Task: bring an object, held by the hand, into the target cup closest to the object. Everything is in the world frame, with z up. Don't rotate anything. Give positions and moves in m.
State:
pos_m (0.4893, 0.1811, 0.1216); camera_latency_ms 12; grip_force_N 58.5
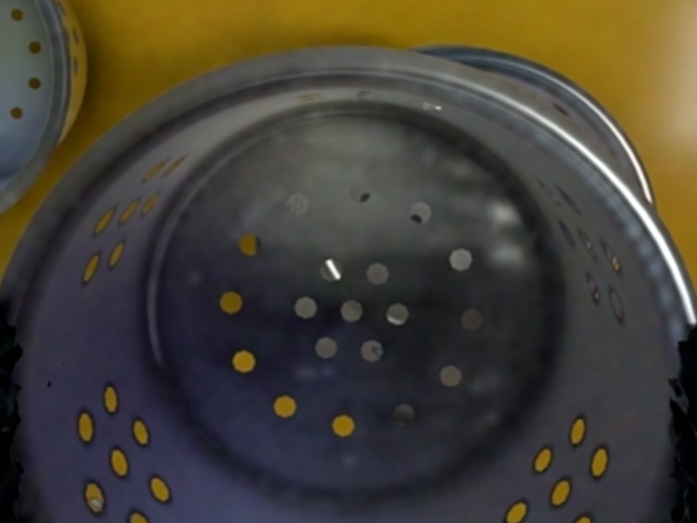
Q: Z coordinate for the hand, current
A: 0.1216
